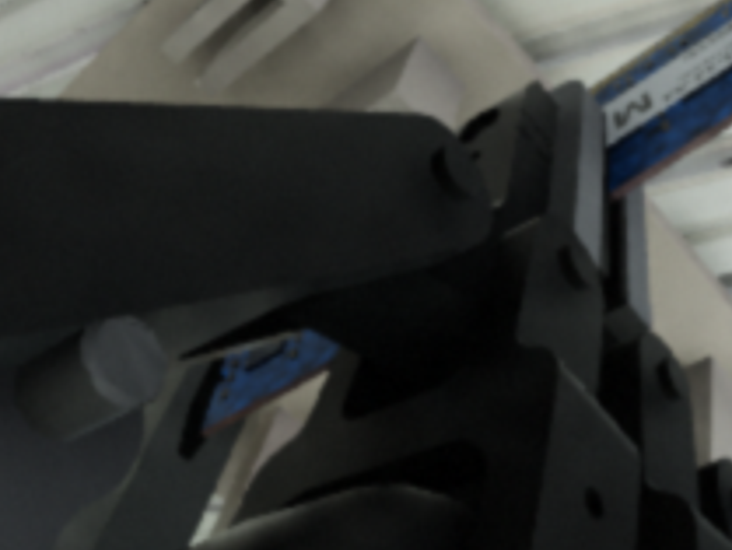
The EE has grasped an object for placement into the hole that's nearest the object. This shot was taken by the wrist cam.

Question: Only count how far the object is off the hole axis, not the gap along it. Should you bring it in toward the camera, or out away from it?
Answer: Out away from it

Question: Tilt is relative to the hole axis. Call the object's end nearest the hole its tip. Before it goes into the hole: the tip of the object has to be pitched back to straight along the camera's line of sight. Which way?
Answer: Away from the lens

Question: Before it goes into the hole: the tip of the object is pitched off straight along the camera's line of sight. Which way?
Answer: Toward the lens

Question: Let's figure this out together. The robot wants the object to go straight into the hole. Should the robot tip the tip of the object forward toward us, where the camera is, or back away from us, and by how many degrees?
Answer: Back away from us, 11 degrees.

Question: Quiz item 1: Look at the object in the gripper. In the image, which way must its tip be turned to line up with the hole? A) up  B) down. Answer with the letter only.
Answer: A

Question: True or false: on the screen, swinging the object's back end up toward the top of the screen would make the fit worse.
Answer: True

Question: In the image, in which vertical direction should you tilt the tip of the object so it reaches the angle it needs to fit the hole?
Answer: Up
